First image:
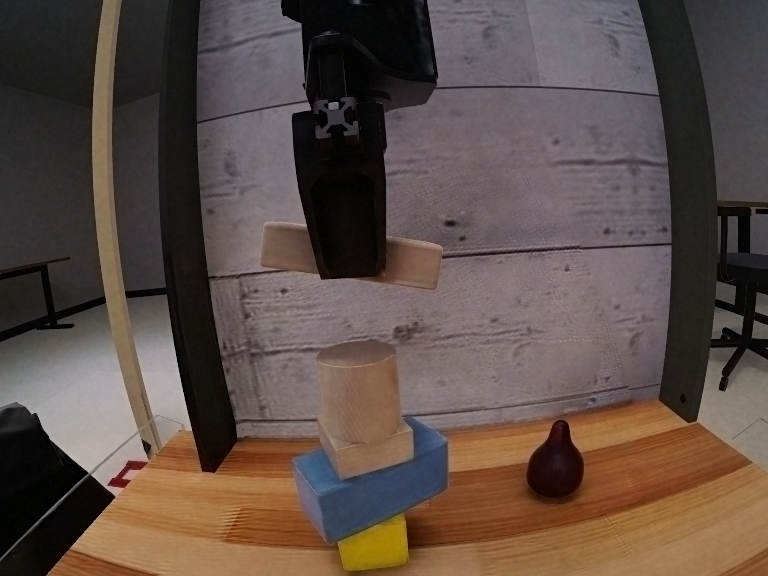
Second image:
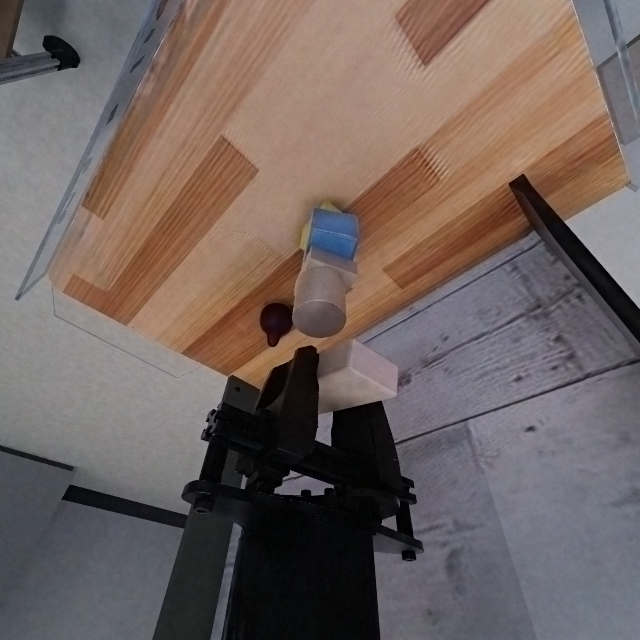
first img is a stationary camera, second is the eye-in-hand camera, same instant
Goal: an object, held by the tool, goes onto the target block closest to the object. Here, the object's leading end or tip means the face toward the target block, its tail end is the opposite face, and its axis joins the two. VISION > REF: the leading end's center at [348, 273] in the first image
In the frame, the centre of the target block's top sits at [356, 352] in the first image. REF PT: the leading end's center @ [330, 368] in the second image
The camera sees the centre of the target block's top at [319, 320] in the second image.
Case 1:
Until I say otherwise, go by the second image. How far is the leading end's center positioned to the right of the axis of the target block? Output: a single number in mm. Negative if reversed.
6.7
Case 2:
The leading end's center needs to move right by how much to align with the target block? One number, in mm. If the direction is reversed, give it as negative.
-6.7
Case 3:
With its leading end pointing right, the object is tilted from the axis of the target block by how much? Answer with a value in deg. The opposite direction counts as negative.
8
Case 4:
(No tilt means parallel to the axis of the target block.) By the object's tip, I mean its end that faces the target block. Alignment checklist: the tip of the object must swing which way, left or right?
left
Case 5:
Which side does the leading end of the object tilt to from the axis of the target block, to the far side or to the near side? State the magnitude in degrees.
near side, 11°
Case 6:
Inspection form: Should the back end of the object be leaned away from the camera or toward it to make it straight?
The back end should be leaned 11° toward the camera.
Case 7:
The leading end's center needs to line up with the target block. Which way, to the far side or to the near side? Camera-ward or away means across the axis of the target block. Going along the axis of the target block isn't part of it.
near side
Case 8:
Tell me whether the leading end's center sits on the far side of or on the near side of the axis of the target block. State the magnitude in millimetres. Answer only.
far side, 5.5 mm
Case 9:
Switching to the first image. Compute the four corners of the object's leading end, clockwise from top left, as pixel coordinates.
[257, 267], [275, 259], [424, 279], [437, 291]
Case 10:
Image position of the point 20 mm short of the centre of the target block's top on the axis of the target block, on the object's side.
[350, 298]
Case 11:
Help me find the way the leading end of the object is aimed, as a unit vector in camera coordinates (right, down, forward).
[-0.14, 0.98, 0.15]
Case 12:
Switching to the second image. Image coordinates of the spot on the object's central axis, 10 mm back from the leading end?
[327, 387]
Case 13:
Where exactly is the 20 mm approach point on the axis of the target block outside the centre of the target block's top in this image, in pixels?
[317, 348]
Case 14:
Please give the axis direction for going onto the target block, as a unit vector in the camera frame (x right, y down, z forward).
[0.04, -0.70, 0.71]
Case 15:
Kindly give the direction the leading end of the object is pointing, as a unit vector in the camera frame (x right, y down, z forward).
[0.18, -0.81, 0.56]
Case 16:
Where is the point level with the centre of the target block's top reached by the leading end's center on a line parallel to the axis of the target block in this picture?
[331, 328]
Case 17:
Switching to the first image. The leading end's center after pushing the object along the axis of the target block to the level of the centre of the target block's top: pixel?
[356, 344]
